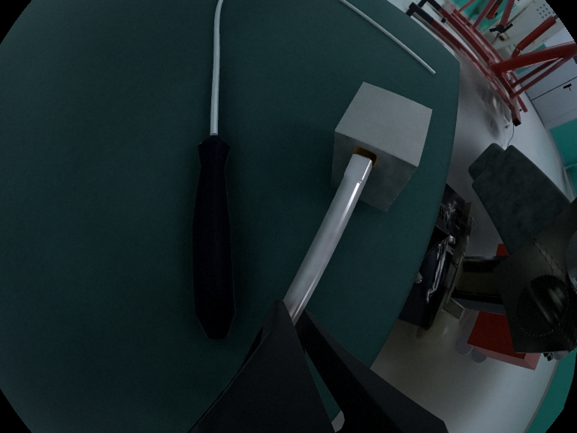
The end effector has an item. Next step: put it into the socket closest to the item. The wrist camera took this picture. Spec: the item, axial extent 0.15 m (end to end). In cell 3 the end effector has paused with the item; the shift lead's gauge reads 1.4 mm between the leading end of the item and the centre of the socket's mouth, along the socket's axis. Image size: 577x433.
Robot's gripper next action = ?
Tilt the item's tail end 11° to the near side, pivoting on its leading end. Then slide it straight in.

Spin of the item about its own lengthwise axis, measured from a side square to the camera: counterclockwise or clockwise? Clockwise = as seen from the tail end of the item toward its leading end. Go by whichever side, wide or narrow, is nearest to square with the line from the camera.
counterclockwise

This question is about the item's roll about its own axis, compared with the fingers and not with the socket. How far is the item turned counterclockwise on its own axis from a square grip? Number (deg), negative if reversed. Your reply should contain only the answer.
30
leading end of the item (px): [363, 159]
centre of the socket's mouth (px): [364, 156]
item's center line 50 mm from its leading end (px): [316, 260]
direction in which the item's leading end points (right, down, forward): [0.44, -0.89, 0.05]
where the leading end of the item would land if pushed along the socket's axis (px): [364, 157]
